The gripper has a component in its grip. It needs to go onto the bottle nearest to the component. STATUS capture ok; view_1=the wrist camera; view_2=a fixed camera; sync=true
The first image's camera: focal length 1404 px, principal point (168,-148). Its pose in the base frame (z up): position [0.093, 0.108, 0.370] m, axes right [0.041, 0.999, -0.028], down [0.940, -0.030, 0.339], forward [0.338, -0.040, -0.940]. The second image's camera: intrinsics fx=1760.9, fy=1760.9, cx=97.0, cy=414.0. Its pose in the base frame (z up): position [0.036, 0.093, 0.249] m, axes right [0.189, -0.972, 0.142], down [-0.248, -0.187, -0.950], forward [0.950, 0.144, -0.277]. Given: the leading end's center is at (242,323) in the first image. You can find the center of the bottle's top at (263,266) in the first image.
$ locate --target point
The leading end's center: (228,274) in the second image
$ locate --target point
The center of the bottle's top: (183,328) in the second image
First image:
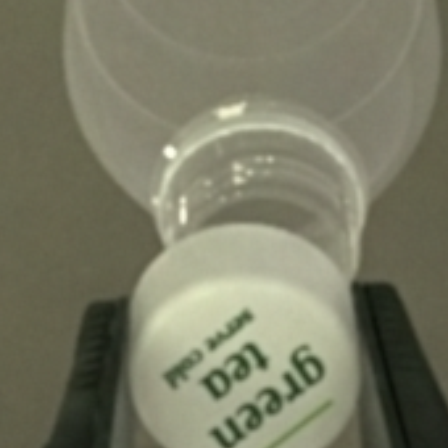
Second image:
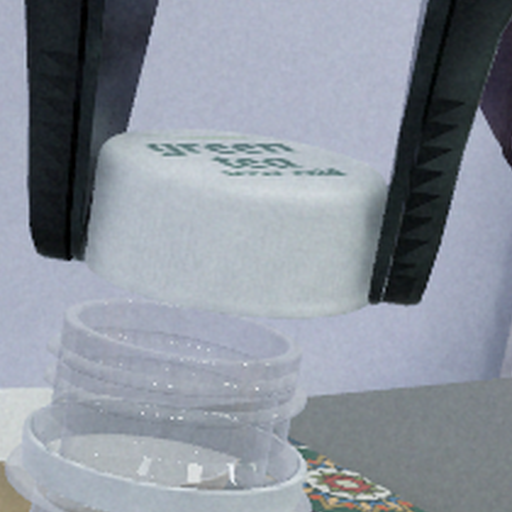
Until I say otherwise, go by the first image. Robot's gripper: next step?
Tilt the component's tail end 4° to the far side, pivoting on its leading end. Move the component 3.2 mm right and 5.0 mm to the near side. Then push it straight on.
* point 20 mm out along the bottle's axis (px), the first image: (269,366)
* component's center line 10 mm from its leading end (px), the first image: (245,370)
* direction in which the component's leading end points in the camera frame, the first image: [0.01, -0.28, 0.96]
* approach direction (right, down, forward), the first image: [0.03, -0.34, 0.94]
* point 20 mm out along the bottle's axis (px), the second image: (215,134)
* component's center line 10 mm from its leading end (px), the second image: (241,181)
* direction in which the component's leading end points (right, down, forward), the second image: [-0.11, 0.93, 0.34]
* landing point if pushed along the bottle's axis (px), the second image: (219,324)
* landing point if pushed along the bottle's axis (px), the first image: (241,298)

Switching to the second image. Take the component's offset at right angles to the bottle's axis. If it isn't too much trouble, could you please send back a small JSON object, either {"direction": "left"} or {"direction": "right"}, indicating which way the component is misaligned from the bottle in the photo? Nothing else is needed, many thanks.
{"direction": "right"}

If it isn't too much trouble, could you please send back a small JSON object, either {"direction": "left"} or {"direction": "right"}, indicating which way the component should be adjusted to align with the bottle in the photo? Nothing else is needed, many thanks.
{"direction": "left"}
